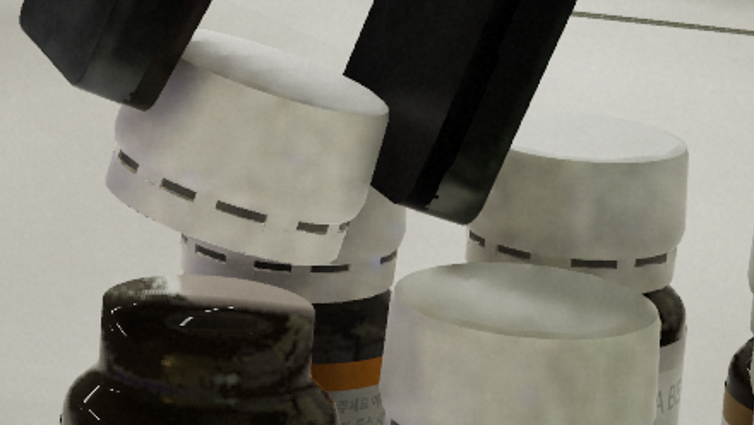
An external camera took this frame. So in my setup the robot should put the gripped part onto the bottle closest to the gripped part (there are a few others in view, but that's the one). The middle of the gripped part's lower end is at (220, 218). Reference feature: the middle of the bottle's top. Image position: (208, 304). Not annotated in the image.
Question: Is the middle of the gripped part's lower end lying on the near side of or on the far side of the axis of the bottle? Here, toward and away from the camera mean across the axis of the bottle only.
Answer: Near side
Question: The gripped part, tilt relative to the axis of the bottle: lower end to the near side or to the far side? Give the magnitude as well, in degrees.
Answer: 1° to the near side
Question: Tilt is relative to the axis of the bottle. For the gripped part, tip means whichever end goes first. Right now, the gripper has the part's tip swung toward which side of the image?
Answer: Left
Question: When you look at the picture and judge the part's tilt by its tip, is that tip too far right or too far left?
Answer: The tip is too far left.
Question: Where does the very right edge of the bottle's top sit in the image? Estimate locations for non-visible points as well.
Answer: (316, 311)
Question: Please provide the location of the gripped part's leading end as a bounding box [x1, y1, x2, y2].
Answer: [104, 172, 336, 265]
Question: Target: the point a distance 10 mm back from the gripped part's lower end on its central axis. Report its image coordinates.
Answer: (257, 107)
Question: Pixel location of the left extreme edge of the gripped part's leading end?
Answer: (103, 180)
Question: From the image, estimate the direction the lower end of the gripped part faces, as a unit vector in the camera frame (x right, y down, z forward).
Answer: [-0.31, 0.94, 0.15]
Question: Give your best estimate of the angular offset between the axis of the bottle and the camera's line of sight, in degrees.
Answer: 74
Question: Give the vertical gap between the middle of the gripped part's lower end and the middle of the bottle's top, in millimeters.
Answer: 8.3
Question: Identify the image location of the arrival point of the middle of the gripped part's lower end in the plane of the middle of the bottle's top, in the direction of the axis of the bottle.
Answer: (214, 312)
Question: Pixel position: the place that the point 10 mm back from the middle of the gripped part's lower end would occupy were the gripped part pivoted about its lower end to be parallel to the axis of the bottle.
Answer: (229, 102)
